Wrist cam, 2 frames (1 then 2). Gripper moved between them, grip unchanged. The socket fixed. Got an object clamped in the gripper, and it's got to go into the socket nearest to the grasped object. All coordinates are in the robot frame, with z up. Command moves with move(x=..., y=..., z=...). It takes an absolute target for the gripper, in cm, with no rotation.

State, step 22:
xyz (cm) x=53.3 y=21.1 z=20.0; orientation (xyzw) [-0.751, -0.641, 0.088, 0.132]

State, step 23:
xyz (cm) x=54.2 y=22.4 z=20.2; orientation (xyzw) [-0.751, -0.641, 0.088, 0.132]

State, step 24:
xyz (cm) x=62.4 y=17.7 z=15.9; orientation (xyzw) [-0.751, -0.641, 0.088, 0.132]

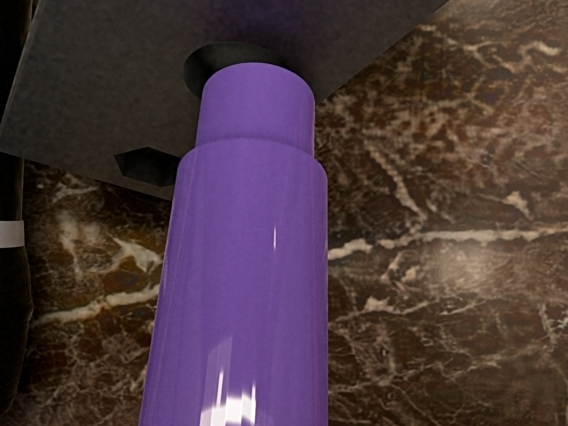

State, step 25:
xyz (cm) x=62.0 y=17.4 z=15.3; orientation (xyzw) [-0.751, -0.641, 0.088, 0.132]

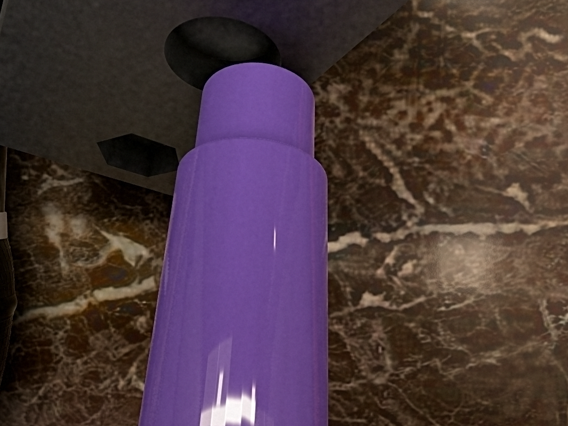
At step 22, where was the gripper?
x=53.3 y=21.1 z=20.0
